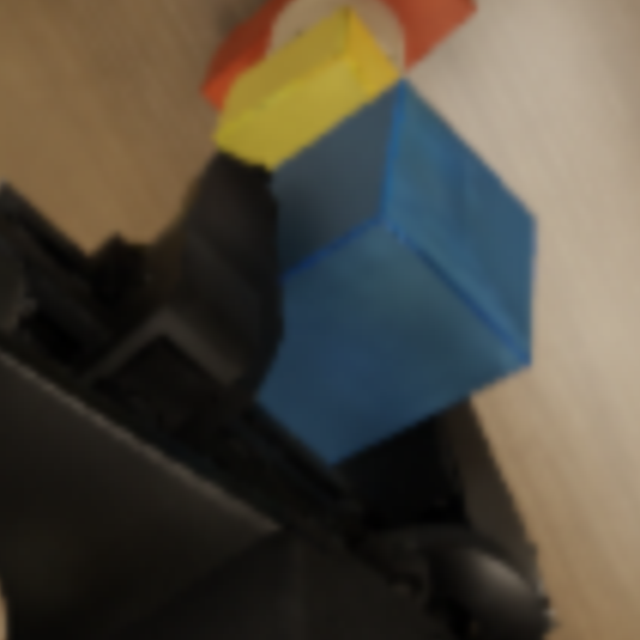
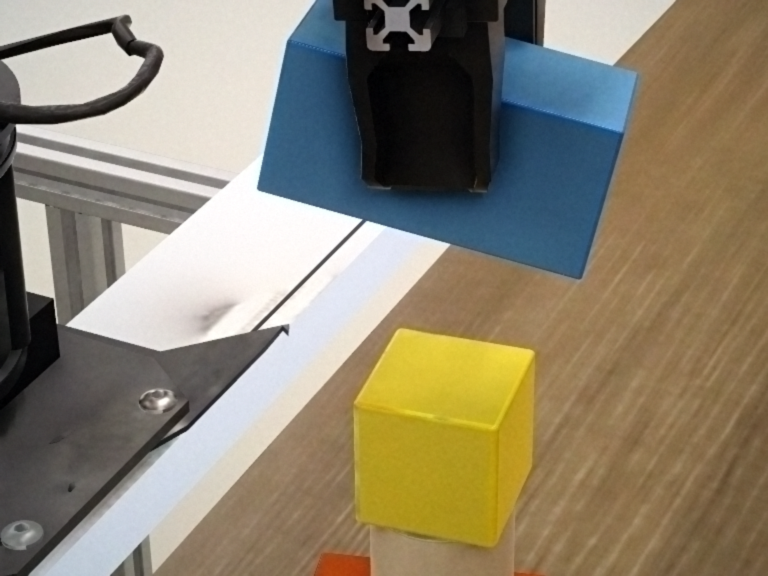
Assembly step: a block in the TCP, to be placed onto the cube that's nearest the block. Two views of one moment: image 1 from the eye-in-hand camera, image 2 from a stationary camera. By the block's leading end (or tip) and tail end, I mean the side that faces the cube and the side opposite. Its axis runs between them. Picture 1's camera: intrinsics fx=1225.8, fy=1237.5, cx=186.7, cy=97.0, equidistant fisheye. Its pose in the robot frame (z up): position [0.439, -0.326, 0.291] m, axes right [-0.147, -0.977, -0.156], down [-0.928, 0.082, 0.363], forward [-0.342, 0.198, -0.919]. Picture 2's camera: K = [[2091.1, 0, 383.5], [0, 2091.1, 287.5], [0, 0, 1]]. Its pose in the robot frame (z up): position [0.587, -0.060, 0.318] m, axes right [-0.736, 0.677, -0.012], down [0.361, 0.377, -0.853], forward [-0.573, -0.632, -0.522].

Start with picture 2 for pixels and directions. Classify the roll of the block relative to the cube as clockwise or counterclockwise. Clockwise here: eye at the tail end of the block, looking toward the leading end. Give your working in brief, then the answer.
Across its leading end, its midline runs from [275, 158] to [590, 246]
Matched to the cube, that would run from [280, 152] to [587, 253]
So it's rolled about 6° counterclockwise
So: counterclockwise
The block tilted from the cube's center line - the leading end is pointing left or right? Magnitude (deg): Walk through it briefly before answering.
Leading end at [432, 202]
10 mm back along its center line: [443, 155]
If it were straight, that would be at [432, 155]
The difference has a component of 11.6 px right
At about 5.44 px/mm, that's 11.6 / 5.44 = 2.1 mm
Its tail end leans asin(2.1 / 10) = 12° that way, so its leading end points left
So: 12 deg left
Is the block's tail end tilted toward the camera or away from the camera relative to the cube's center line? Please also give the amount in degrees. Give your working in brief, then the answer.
If it were straight, the block would be seen about 61° from end-on
It's seen about 64° from end-on
Its tail end leans 64 - 61 = 3° away from the camera, so its leading end points toward the camera
So: 3 deg away
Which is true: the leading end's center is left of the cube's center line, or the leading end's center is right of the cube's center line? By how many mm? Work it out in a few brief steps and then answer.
Leading end at [432, 202], cube at [446, 375]
Gap along the axis ≈ 39.2 mm
Pushed straight on, it lands at [432, 377]
Its miss has a component of 14.0 px left
Scale that way ≈ 5.1 px/mm
Offset = 14.0 / 5.1 = 2.7 mm
So: 2.7 mm left
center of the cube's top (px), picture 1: [321, 157]
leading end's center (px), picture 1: [315, 249]
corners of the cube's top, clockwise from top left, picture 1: [207, 138], [341, 48], [435, 176], [303, 258]
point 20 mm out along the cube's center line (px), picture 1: [315, 207]
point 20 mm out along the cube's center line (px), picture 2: [446, 288]
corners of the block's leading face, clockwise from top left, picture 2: [294, 128], [599, 213], [581, 282], [255, 190]
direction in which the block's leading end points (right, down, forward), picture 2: [-0.20, 0.86, 0.48]
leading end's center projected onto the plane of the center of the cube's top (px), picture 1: [328, 145]
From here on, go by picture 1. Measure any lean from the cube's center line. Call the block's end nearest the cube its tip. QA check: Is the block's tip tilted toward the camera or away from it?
The tip is tilted 12° toward the camera.
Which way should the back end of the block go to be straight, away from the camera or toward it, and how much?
Toward the camera, 12 degrees.
